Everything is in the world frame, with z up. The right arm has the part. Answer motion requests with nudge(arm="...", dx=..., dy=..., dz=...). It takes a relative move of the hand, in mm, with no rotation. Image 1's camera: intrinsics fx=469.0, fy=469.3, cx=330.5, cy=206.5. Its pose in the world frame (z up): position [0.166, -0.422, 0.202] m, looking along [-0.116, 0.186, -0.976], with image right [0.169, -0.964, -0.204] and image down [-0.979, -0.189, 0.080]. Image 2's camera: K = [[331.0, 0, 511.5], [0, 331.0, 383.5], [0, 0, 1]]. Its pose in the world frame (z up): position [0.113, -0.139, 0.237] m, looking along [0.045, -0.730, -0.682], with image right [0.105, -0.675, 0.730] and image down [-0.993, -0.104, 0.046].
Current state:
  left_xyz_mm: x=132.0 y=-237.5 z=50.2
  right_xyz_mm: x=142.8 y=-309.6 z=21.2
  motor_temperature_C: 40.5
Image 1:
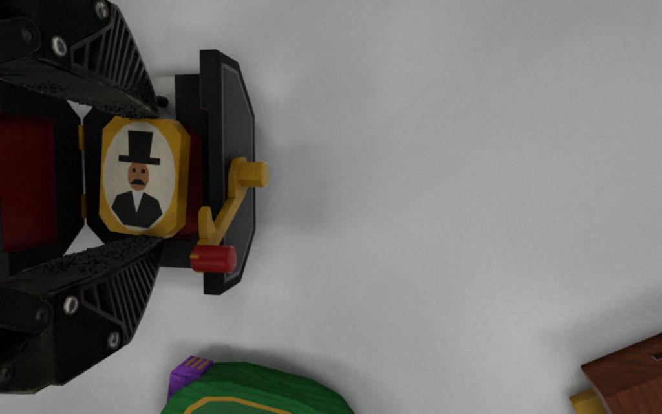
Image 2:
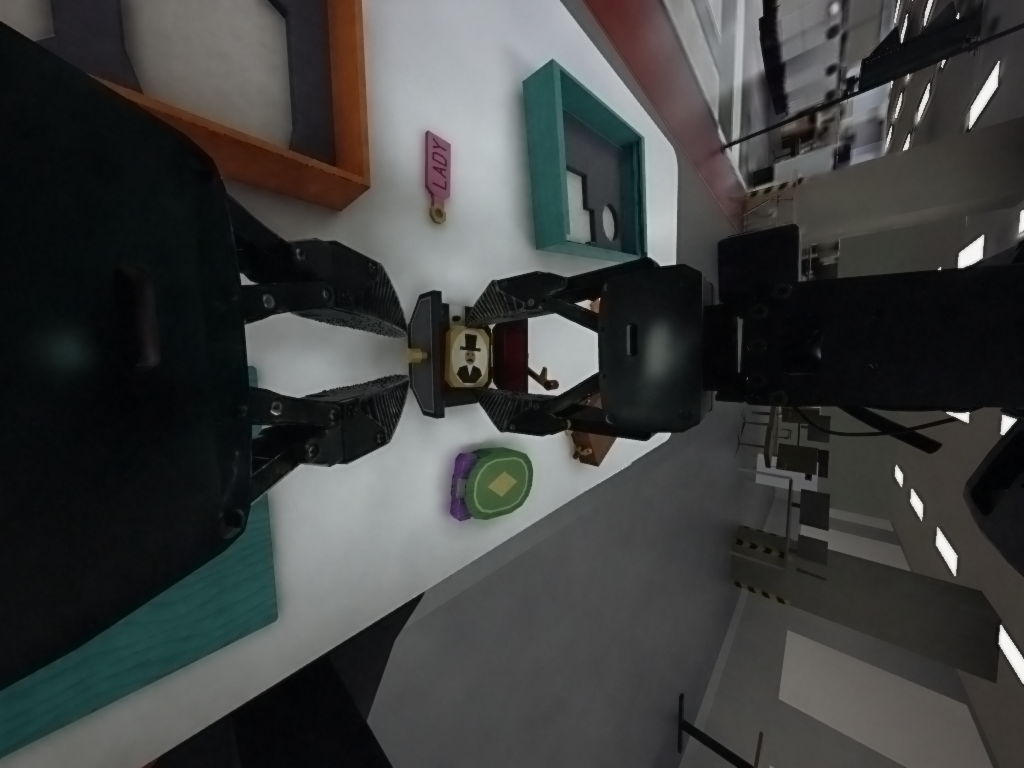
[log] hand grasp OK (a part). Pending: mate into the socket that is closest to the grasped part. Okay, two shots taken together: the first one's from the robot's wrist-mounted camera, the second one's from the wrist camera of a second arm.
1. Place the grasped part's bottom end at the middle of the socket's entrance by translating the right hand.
nudge(arm="right", dx=-2.4, dy=0.0, dz=-8.2)
